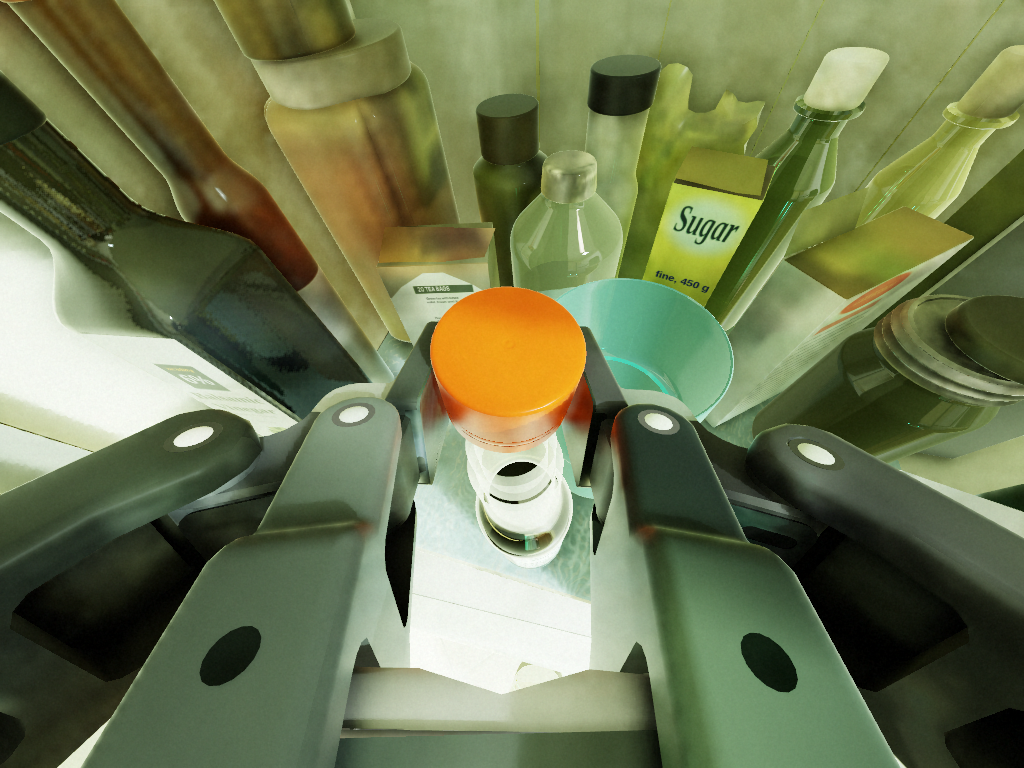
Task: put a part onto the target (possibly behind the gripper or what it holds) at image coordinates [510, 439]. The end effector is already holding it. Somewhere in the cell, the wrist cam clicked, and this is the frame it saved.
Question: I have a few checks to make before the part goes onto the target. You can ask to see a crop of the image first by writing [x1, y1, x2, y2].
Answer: [380, 240, 650, 510]
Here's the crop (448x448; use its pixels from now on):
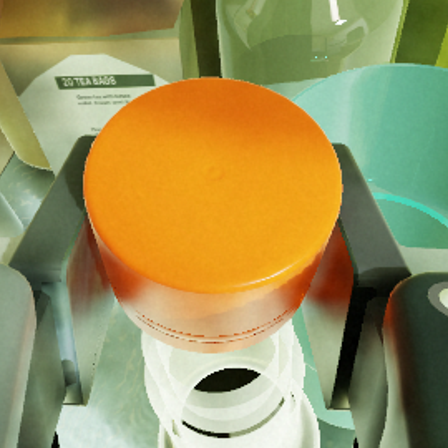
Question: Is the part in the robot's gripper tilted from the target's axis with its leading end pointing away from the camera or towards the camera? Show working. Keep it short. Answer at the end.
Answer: Leading end at (210, 254)
20 mm back along its center line: (213, 182)
If it were straight, that would be at (195, 172)
The difference has a component of 11.8 px towards the camera
At about 6.26 px/mm, that's 11.8 / 6.26 = 1.9 mm
Its tail end leans asin(1.9 / 20) = 5° that way, so its leading end points away from the camera
Answer: Away
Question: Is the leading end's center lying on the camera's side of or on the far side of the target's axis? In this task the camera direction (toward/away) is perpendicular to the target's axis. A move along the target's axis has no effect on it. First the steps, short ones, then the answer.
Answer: Leading end at (210, 254), target at (216, 331)
Gap along the axis ≈ 14.3 mm
Pushed straight on, it lands at (217, 296)
Its miss has a component of 34.8 px away from the camera
Scale that way ≈ 5.23 px/mm
Offset = 34.8 / 5.23 = 6.7 mm
Answer: Far side
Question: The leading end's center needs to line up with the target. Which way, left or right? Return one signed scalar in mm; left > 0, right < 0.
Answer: 1.3
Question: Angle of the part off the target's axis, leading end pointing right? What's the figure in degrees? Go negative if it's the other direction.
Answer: -5
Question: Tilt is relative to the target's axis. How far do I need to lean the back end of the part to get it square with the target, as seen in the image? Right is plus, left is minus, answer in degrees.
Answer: -5°
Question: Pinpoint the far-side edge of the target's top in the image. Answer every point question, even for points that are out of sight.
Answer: (204, 266)
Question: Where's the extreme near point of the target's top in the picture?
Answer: (231, 407)
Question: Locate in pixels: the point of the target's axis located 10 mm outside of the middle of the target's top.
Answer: (211, 306)
